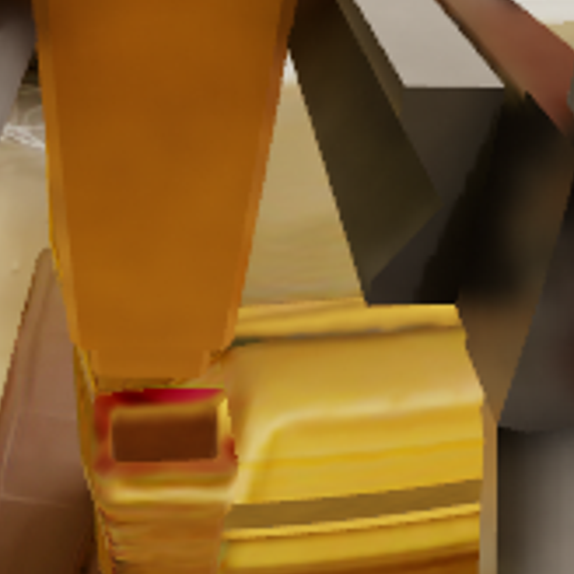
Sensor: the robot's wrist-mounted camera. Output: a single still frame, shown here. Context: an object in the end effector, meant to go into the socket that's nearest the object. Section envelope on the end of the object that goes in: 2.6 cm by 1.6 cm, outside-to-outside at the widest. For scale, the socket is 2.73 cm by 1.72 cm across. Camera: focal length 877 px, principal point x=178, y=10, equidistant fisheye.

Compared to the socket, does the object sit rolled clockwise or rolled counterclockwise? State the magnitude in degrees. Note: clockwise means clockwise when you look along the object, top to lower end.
Clockwise, 2 degrees

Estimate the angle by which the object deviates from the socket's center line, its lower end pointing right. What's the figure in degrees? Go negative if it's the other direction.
-1

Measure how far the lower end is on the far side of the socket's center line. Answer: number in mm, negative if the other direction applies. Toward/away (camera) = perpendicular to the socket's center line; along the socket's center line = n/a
6.7

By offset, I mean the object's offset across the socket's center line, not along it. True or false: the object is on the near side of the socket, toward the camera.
False

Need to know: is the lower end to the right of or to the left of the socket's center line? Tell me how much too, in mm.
Left, 3.5 mm

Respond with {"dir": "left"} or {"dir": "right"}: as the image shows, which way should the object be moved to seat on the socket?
{"dir": "right"}

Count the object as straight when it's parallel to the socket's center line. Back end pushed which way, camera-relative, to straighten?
Away from the camera.

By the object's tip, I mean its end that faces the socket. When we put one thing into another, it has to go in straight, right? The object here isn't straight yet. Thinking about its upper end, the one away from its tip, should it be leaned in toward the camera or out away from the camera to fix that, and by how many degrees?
Out away from the camera, 7 degrees.

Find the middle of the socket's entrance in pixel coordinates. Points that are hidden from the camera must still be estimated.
x=164, y=432

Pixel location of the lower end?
x=150, y=346

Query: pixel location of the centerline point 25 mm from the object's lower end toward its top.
x=151, y=292

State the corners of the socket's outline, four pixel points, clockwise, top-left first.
x=110, y=404, x=216, y=402, x=221, y=460, x=110, y=462

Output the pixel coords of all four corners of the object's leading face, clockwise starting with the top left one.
x=94, y=315, x=205, y=317, x=207, y=377, x=91, y=375

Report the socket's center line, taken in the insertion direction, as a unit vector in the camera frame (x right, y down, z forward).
[-0.02, 0.83, 0.56]

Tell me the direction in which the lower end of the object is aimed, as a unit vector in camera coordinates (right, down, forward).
[-0.04, 0.75, 0.66]

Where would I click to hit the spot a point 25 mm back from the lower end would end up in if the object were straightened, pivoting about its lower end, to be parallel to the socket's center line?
x=149, y=280

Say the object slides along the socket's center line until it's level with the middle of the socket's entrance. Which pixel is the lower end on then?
x=150, y=409
